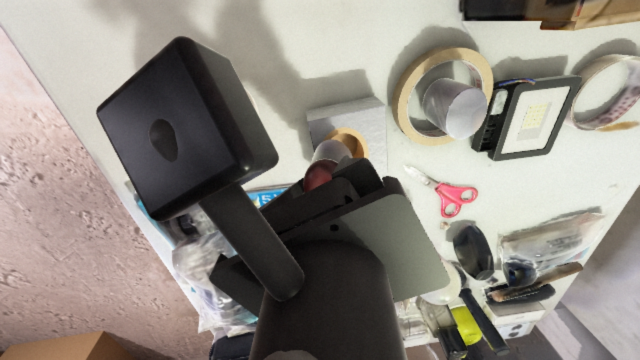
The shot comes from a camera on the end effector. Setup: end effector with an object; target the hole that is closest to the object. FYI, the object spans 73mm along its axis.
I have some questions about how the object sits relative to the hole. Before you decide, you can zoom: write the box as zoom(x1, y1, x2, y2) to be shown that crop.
zoom(250, 110, 380, 240)
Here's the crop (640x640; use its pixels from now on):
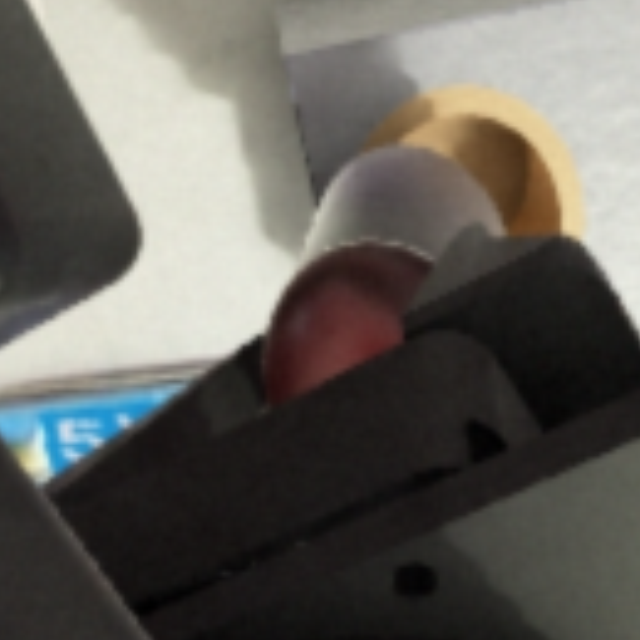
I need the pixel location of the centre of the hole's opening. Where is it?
(464, 228)
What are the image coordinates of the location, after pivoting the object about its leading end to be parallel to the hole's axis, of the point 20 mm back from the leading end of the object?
(426, 316)
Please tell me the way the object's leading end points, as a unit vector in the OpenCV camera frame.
[0.12, -0.36, 0.93]
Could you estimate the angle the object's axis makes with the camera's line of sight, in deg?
18 degrees
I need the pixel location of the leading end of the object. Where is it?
(411, 266)
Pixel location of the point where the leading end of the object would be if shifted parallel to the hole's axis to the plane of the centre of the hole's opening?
(400, 231)
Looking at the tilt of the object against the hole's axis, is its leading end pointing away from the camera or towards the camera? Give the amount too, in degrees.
away, 14 degrees
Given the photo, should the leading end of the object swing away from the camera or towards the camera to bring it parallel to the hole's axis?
towards
